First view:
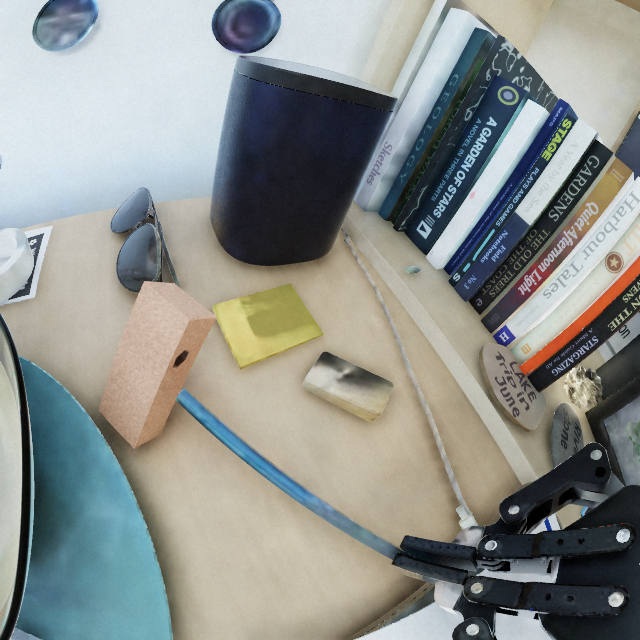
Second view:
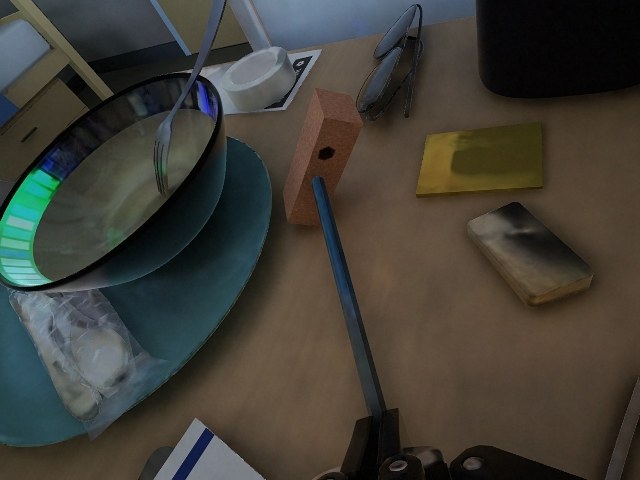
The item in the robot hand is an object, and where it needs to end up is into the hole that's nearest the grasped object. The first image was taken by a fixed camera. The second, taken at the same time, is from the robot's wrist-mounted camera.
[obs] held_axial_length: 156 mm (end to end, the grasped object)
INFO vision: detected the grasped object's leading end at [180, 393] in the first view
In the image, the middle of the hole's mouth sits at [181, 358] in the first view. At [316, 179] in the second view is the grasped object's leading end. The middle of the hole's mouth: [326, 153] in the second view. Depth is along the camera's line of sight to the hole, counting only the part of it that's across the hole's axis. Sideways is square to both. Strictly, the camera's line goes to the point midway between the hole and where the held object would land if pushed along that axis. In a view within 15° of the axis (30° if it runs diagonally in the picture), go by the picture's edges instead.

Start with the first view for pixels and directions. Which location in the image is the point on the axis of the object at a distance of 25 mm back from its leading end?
[221, 431]
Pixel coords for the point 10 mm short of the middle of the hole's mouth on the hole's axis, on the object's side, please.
[196, 372]
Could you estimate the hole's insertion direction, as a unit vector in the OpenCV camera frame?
[-0.82, -0.55, 0.14]
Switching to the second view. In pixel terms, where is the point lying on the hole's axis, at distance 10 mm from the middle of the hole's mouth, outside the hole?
[329, 164]
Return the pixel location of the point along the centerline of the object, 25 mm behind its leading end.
[325, 214]
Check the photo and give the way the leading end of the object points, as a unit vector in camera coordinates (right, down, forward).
[-0.19, -0.82, 0.55]
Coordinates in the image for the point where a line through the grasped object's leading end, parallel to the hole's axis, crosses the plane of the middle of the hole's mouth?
[314, 169]
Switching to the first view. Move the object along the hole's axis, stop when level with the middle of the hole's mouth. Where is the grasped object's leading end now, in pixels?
[166, 381]
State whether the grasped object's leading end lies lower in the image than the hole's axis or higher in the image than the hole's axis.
lower
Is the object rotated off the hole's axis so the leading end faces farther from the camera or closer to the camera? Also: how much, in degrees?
6° closer
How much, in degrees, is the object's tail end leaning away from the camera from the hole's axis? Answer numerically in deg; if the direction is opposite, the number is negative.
+6
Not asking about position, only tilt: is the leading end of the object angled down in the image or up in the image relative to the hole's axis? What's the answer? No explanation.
up
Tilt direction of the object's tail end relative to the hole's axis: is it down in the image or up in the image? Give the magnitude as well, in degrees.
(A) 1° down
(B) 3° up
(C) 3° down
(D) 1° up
C
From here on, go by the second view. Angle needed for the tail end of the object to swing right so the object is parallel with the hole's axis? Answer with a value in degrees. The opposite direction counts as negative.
0
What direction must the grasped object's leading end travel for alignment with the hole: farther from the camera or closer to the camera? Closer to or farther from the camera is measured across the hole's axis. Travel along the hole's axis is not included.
closer
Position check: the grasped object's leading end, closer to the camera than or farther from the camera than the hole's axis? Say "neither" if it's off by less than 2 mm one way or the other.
farther
